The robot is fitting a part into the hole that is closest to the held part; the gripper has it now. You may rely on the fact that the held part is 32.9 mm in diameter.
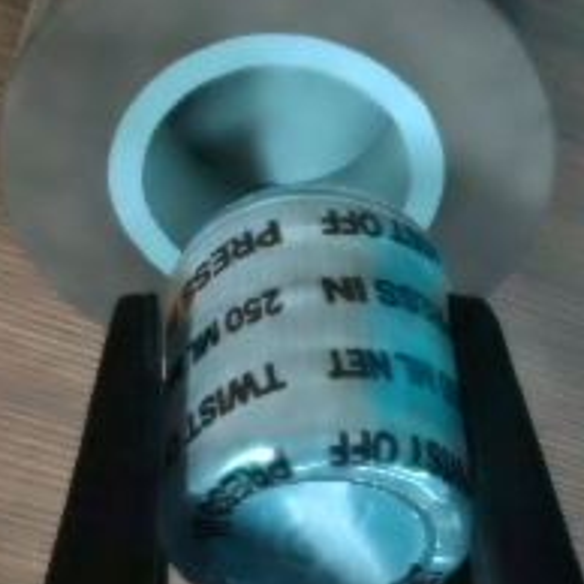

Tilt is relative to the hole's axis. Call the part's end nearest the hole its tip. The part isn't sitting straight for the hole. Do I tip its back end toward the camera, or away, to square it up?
Toward
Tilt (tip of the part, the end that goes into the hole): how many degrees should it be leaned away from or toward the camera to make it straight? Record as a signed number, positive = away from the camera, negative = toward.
5°
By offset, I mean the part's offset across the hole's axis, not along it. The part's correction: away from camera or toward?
Toward the camera.
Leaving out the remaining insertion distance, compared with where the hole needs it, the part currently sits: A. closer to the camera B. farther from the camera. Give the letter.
B
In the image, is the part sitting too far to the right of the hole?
Yes
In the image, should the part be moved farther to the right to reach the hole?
No
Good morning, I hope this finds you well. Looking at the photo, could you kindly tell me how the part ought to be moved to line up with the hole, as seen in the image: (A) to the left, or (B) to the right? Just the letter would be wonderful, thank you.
A
